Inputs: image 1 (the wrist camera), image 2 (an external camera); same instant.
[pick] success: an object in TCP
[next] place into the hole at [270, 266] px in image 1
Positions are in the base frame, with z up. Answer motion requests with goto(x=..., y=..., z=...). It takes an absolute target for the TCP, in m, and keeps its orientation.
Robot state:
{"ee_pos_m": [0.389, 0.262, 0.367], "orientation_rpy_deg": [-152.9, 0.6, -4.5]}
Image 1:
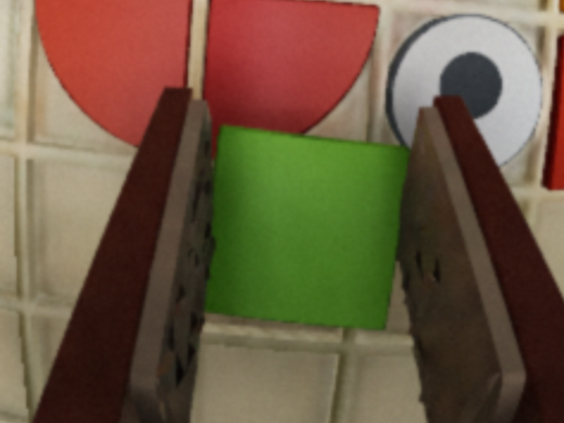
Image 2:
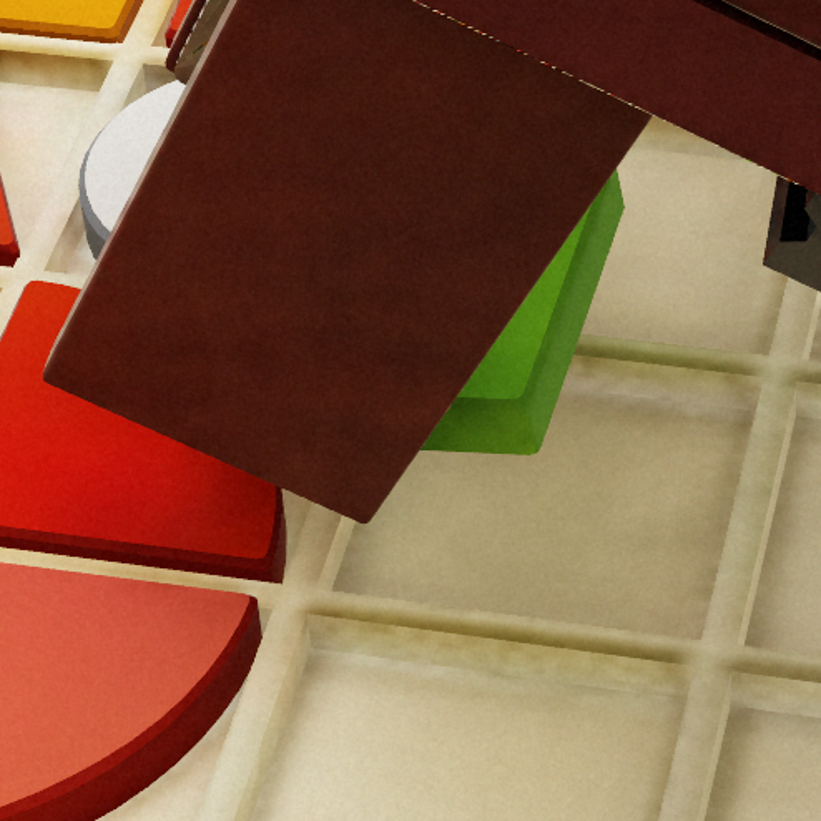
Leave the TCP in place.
goto(x=0.389, y=0.262, z=0.367)
